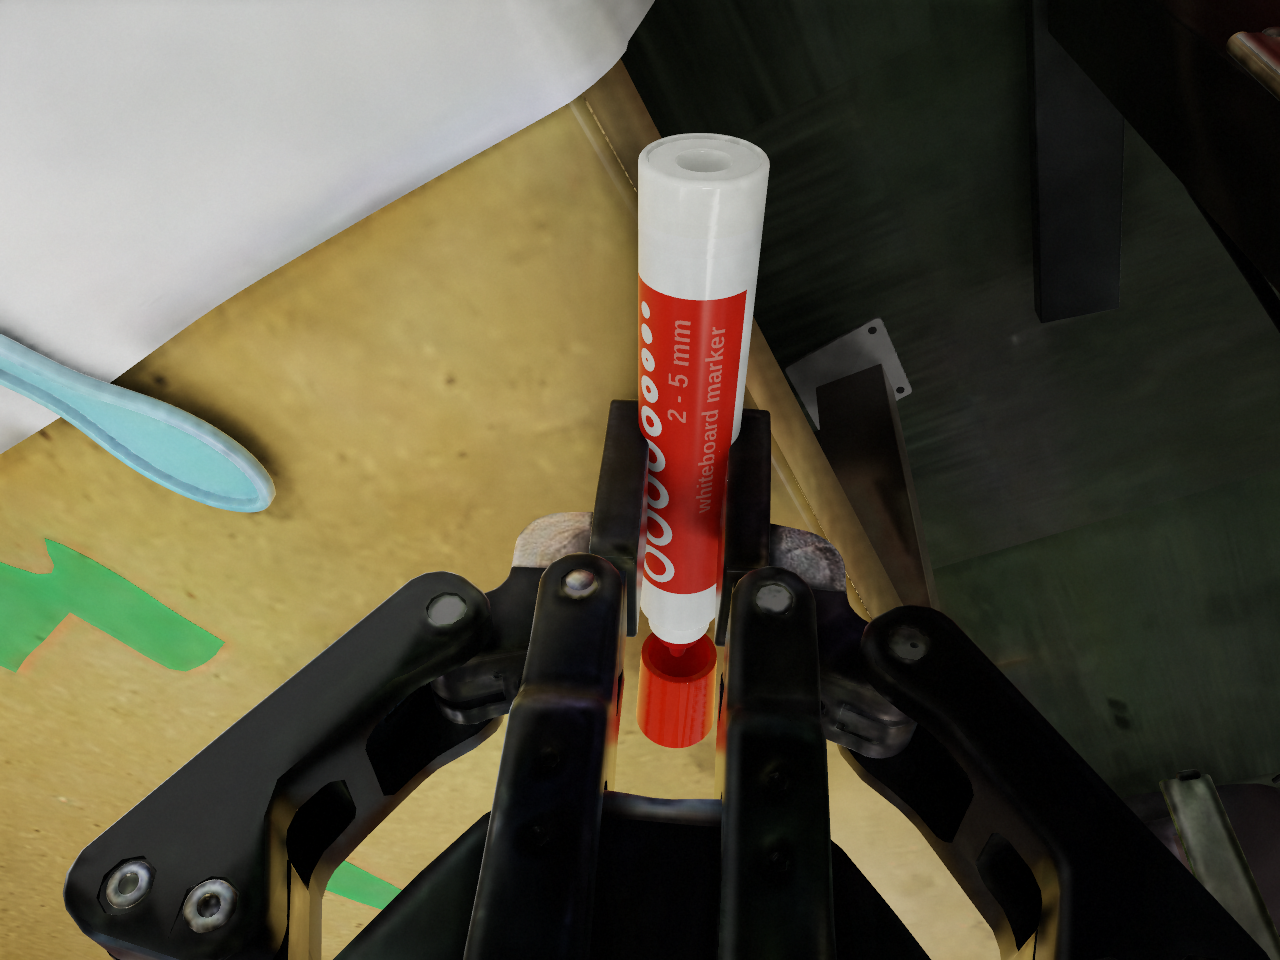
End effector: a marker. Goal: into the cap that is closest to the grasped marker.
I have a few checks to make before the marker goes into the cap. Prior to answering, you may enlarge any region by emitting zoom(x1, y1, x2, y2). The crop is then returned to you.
zoom(600, 540, 800, 740)
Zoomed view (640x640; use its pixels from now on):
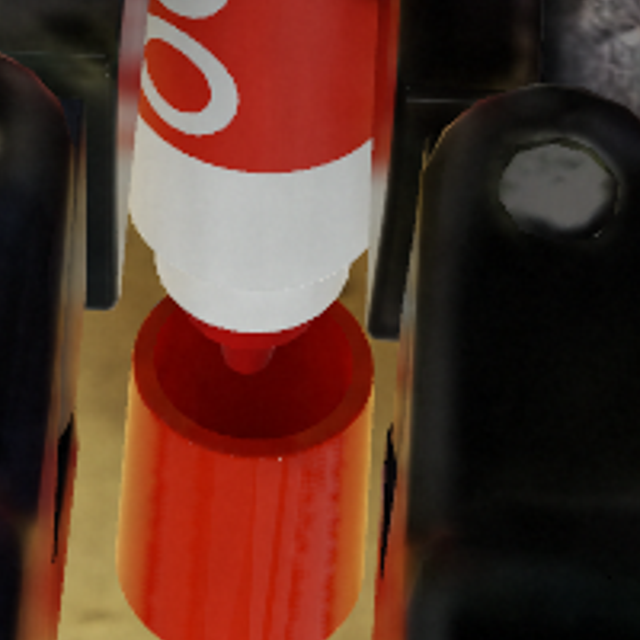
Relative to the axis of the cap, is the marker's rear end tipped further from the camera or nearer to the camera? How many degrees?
Nearer, 1 degree
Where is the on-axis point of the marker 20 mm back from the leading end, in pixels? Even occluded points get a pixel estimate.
(258, 150)
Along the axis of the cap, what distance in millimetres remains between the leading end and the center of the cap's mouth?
2.8 mm
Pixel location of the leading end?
(247, 354)
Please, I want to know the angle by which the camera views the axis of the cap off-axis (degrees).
39 degrees
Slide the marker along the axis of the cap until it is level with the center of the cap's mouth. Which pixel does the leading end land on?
(245, 381)
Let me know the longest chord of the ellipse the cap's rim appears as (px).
199 px
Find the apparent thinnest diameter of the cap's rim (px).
155 px
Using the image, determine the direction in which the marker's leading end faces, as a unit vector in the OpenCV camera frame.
[-0.01, 0.76, 0.66]
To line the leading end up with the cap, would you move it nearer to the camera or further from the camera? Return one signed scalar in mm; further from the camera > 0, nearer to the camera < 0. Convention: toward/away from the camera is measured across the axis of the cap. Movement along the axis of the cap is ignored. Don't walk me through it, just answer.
+2.0
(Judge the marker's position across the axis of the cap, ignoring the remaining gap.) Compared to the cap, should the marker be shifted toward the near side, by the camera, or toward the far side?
Toward the far side, 2.0 mm.
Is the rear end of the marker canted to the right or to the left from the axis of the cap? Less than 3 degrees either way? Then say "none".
none
